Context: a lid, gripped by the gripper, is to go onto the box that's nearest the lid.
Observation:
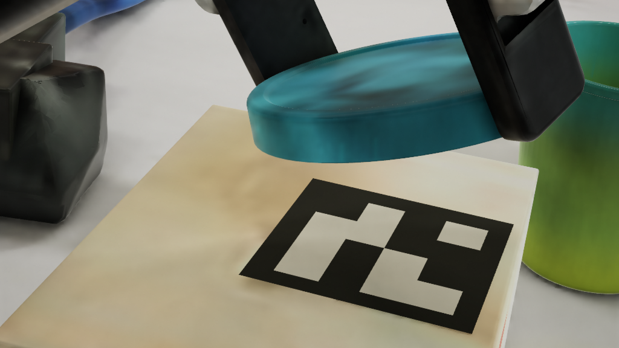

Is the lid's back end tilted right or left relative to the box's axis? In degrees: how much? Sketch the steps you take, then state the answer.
Lower end at (413,111)
10 mm back along its center line: (406,67)
If it were straight, that would be at (419,69)
The difference has a component of 12.6 px left
At about 4.6 px/mm, that's 12.6 / 4.6 = 2.7 mm
Its back end leans asin(2.7 / 10) = 16° that way, so its lower end points right
Final answer: 16° left

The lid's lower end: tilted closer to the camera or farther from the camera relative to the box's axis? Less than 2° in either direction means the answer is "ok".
closer

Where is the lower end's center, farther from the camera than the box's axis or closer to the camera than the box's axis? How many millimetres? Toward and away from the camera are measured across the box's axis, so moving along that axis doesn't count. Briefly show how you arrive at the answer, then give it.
Lower end at (413,111), box at (308,238)
Gap along the axis ≈ 38.3 mm
Pushed straight on, it lands at (393,260)
Its miss has a component of 12.0 px closer to the camera
Scale that way ≈ 2.1 px/mm
Offset = 12.0 / 2.1 = 5.7 mm
Final answer: 5.7 mm closer
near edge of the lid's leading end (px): (406,158)
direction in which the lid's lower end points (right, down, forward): [0.18, 0.94, 0.28]
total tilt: 18°
